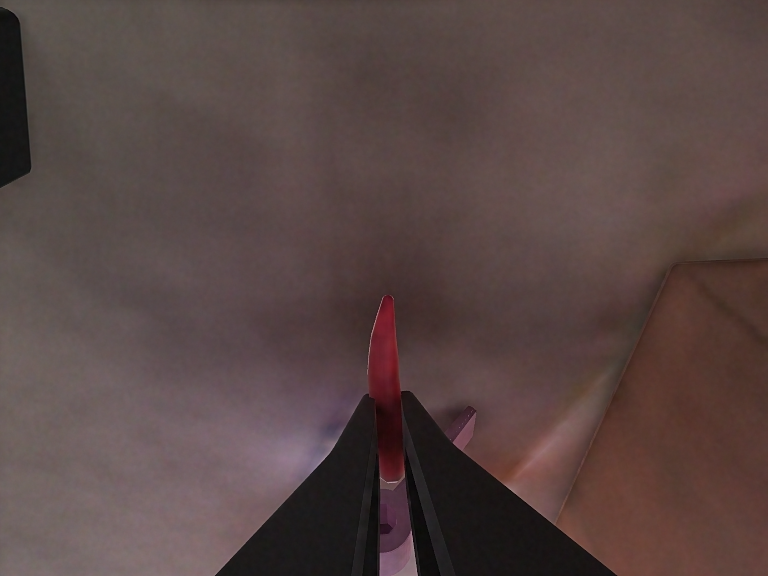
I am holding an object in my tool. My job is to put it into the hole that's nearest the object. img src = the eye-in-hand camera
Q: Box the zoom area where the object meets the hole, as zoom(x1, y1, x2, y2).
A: zoom(300, 366, 510, 576)
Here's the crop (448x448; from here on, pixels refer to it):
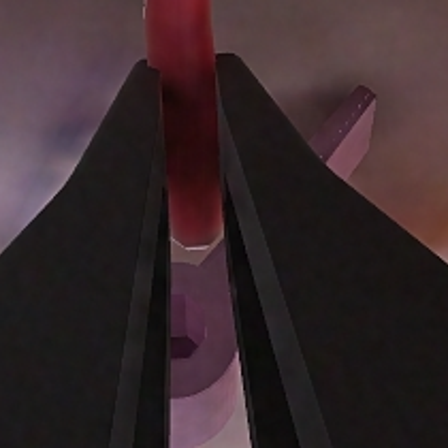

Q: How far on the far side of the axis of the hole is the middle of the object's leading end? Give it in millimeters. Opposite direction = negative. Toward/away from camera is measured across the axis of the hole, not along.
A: -3

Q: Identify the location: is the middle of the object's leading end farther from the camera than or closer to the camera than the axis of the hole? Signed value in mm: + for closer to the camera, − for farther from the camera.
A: 3

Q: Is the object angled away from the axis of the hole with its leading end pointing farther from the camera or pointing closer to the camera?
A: closer

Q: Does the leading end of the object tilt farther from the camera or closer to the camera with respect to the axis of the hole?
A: closer

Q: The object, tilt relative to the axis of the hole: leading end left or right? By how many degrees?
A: 1 degree right

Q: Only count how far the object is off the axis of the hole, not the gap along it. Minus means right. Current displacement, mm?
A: -4 mm
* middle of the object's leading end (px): (196, 239)
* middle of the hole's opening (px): (174, 325)
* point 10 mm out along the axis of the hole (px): (171, 295)
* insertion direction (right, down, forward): [0.03, 0.82, 0.58]
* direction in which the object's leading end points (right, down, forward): [0.05, 0.91, 0.40]
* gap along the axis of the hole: 31 mm
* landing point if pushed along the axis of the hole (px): (200, 344)
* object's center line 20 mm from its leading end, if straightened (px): (193, 154)
